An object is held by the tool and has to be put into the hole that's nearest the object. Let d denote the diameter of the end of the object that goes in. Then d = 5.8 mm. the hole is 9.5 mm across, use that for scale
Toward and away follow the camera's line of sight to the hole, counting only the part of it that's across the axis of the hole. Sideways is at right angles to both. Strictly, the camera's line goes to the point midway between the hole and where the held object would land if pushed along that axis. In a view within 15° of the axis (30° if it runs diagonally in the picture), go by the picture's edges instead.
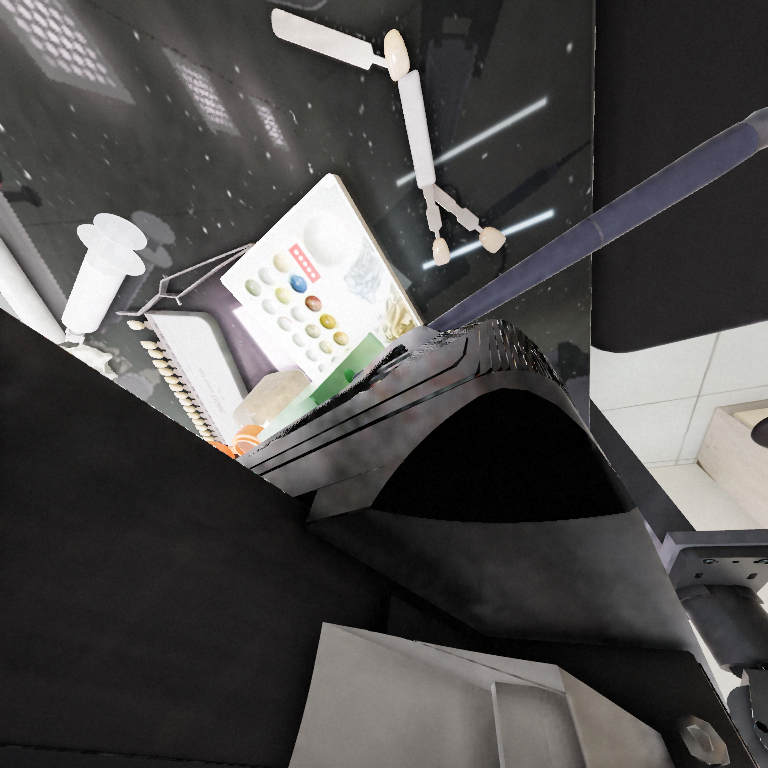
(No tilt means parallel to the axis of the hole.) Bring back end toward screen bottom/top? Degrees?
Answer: Toward screen top, 3.0°
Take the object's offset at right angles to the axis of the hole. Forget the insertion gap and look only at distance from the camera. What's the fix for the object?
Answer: Move it away from the camera.
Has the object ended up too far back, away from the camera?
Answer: No
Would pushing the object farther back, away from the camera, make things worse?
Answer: No
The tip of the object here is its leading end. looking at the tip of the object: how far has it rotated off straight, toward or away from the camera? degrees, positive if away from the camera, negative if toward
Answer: -2.9°
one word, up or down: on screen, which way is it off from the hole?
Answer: down
